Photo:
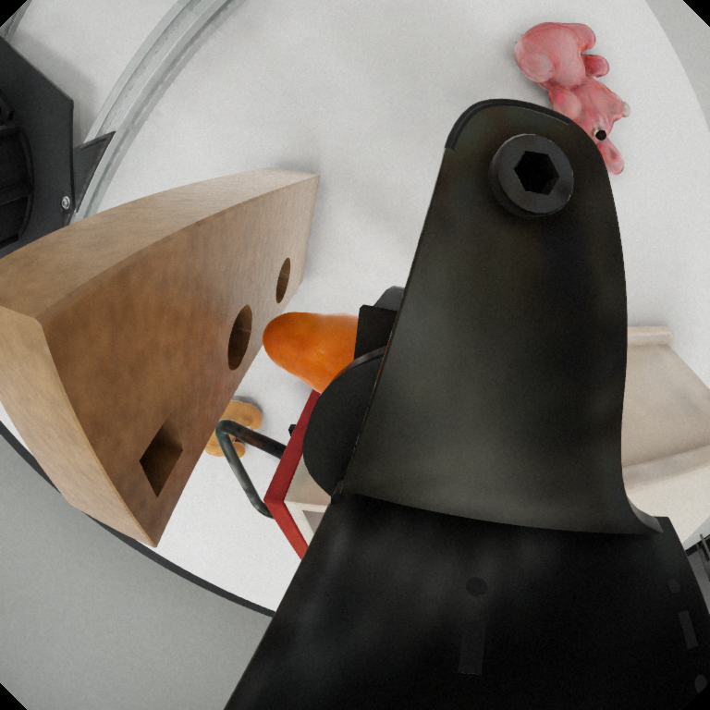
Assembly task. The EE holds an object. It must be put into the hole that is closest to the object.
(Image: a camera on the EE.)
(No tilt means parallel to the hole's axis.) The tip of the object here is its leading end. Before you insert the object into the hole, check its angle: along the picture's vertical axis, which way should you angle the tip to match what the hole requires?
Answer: Down

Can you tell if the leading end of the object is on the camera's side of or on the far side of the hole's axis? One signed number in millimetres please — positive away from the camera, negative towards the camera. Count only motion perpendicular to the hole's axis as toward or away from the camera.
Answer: 1.8

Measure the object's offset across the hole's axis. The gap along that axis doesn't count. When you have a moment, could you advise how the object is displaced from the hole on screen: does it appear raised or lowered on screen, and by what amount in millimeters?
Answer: Raised, 3.2 mm

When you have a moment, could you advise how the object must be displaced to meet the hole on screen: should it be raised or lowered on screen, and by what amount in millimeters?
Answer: Lowered, 3.2 mm

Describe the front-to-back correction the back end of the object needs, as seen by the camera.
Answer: Leaning away from the camera

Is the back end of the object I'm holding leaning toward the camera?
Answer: Yes.

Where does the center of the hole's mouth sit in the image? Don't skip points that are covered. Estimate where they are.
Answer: (240, 337)

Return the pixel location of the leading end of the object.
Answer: (265, 332)

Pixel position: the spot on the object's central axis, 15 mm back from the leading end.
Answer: (312, 347)

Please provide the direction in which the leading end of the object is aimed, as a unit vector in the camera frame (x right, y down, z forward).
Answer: [-0.94, -0.31, 0.12]

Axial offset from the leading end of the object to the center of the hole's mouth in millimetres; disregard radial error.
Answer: 6.4 mm

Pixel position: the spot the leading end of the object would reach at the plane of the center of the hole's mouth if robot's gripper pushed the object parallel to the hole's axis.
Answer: (244, 327)
